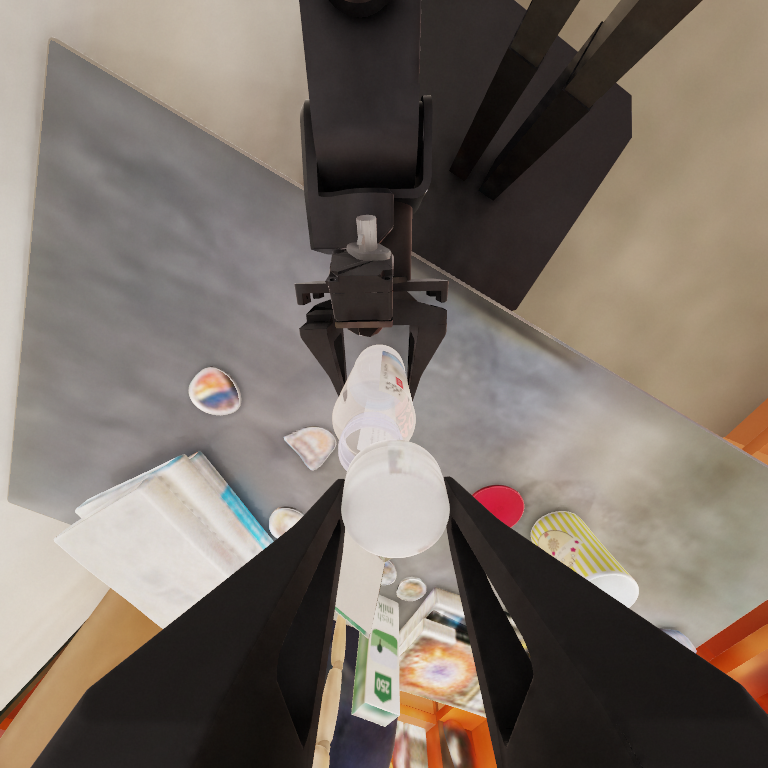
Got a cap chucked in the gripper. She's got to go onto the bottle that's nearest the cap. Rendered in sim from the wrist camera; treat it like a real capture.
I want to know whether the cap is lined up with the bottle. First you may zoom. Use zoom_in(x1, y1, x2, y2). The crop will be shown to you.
zoom_in(280, 360, 480, 560)
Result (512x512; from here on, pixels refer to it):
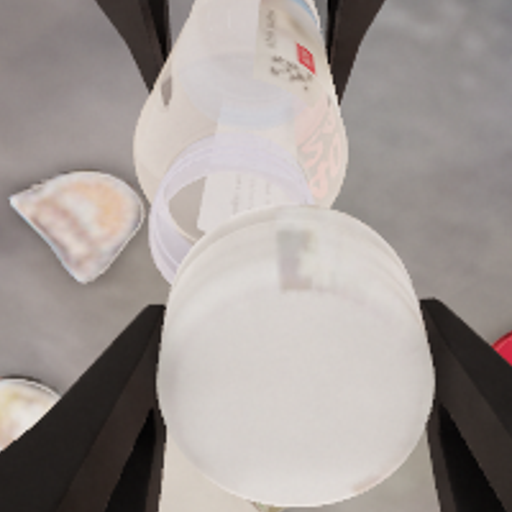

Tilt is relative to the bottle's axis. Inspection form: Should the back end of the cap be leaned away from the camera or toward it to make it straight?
The back end should be leaned 5.3° away from the camera.

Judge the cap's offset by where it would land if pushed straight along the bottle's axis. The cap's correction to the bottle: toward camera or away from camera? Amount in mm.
Away from camera, 4.0 mm.

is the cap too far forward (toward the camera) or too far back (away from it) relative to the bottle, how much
too far forward, 4.0 mm

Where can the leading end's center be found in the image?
[291, 313]

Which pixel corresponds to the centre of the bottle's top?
[231, 241]

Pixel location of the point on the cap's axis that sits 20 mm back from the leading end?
[295, 397]

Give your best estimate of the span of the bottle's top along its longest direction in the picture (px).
166 px

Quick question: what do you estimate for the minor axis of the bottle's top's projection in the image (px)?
142 px

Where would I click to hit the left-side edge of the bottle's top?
[148, 238]

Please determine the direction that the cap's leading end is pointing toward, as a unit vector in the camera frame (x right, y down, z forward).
[0.01, -0.22, 0.98]

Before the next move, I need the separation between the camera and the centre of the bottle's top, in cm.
14.4 cm

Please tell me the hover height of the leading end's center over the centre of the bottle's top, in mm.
26.8 mm

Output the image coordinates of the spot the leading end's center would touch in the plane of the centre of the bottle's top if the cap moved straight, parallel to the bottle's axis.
[288, 227]

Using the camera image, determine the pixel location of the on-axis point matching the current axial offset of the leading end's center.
[221, 330]

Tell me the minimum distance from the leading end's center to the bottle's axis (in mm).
12.5 mm
